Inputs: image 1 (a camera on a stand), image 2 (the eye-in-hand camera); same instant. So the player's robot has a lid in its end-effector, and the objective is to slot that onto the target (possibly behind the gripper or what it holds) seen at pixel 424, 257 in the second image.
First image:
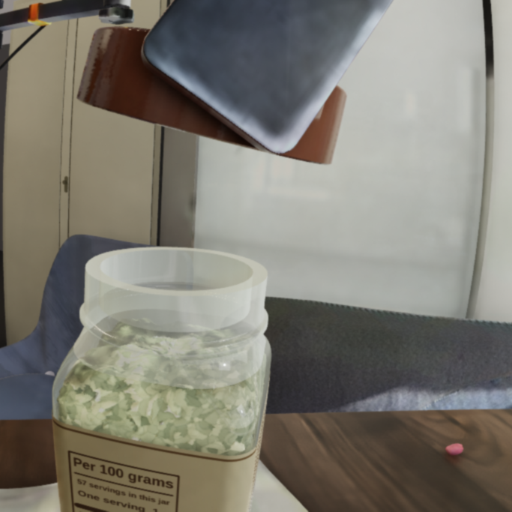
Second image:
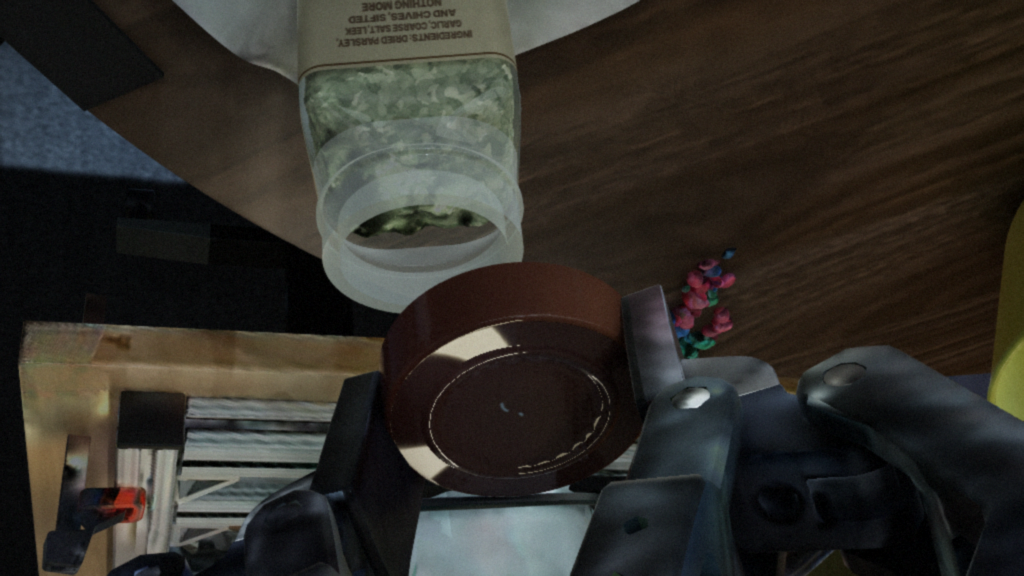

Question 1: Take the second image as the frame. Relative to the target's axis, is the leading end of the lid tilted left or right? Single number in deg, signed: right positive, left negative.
-1
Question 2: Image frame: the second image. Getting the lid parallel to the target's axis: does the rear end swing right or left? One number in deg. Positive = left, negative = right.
+1
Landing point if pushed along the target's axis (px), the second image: [494, 228]
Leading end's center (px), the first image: [204, 130]
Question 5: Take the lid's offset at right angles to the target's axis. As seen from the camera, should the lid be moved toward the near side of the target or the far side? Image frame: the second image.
far
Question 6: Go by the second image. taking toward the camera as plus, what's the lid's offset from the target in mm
+6.7 mm
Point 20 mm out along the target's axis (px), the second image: [432, 348]
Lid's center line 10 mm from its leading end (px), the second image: [519, 404]
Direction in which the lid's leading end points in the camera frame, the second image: [-0.13, -0.68, 0.73]
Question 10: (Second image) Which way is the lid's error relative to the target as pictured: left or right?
Right
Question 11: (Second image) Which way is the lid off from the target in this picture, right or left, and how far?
Right, 13.5 mm
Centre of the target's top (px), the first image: [176, 267]
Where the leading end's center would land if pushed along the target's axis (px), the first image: [196, 289]
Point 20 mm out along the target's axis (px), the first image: [181, 171]
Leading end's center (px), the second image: [511, 359]
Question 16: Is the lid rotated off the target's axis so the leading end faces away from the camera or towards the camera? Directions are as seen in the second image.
Away
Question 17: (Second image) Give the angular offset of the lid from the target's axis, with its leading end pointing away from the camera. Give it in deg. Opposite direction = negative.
+12
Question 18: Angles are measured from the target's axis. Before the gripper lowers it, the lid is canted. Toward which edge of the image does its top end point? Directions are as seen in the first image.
Right
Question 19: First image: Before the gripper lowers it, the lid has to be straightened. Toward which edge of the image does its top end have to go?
Left
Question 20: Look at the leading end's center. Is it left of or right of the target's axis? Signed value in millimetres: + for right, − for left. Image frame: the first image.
+4.0
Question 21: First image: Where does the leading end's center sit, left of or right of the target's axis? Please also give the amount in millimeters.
4.0 mm right
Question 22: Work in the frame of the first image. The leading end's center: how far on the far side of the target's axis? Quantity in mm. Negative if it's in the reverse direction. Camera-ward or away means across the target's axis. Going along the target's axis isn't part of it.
-14.5
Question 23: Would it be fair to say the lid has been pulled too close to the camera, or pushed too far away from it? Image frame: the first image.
pulled
